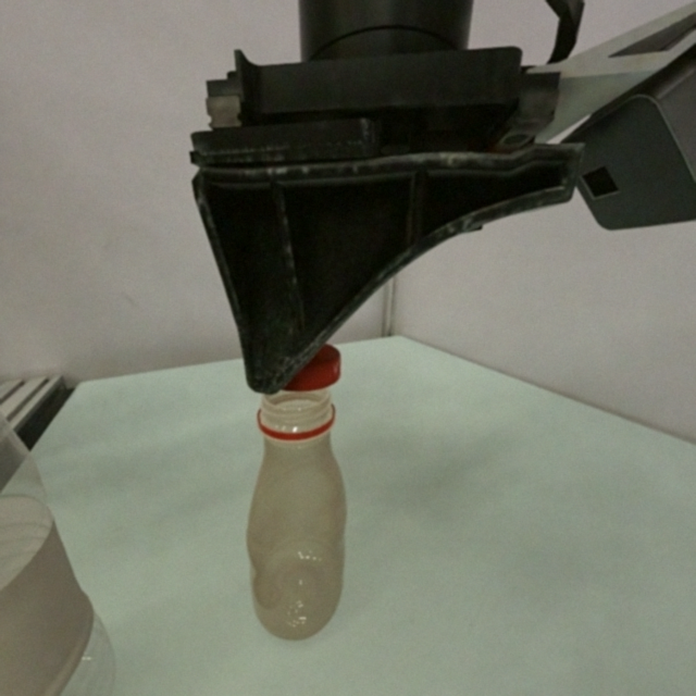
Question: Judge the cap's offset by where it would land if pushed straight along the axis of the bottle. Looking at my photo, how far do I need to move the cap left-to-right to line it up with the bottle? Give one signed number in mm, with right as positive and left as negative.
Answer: -2.7 mm
